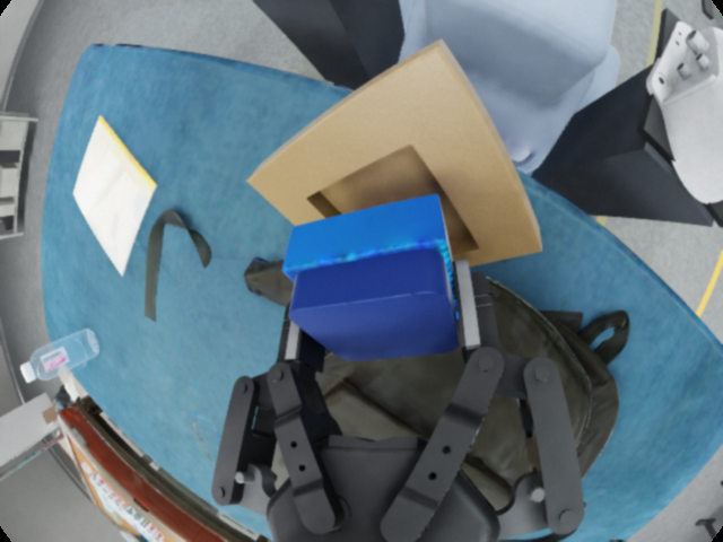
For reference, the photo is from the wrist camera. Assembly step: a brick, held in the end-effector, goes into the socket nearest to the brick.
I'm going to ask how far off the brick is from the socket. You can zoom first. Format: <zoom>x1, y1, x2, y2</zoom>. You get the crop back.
<zoom>250, 40, 580, 370</zoom>
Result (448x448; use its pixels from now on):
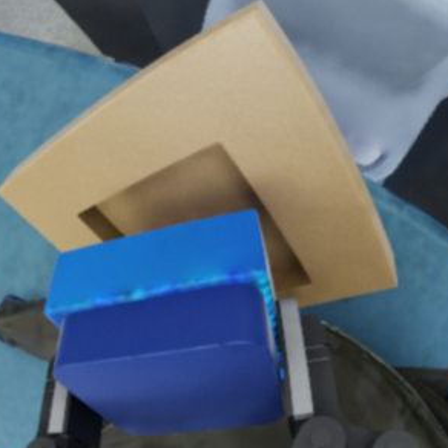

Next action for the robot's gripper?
Swing the brick's rear end 14° to the left, pivoting on its leading end. Turn it 19° anticlockwise, as seen from its rear end. Then slide it straight in.

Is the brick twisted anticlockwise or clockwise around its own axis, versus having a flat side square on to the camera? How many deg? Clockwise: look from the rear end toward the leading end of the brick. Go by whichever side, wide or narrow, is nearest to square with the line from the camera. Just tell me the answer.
18° anticlockwise
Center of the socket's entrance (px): [193, 246]
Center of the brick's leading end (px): [181, 291]
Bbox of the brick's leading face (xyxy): [56, 206, 281, 347]
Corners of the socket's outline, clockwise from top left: [76, 215], [219, 140], [313, 283], [177, 315]
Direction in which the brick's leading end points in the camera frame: [0.05, -0.83, 0.56]
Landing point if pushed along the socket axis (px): [195, 247]
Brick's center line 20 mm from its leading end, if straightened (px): [165, 338]
